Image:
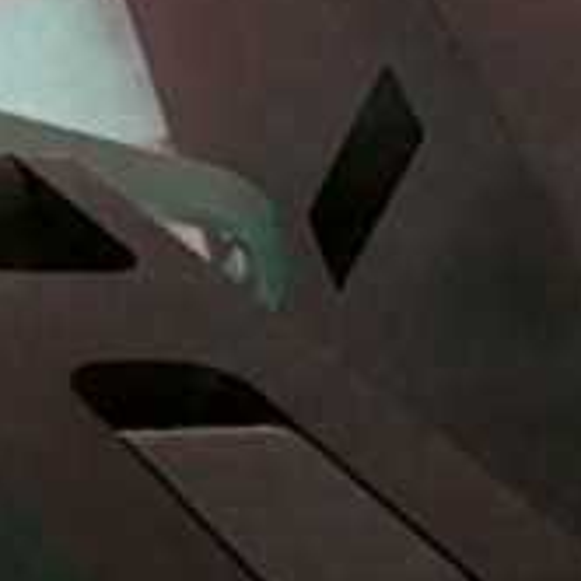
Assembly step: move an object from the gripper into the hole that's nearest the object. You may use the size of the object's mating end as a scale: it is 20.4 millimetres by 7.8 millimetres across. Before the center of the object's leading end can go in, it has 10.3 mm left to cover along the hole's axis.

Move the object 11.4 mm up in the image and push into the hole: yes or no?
No. Tilt the object's tail end 7 deg down in the image and 2 deg toward the camera, pivoting on its leading end. Then make that move, and slide it straight in.
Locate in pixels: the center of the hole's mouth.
(362, 177)
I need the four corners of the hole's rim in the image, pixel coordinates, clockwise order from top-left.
(386, 59), (426, 133), (338, 294), (306, 215)
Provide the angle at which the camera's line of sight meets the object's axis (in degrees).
65 deg
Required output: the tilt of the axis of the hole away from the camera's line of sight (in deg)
60 deg
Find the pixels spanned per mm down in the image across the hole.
9.5
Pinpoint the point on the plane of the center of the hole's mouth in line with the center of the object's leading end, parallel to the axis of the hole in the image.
(359, 287)
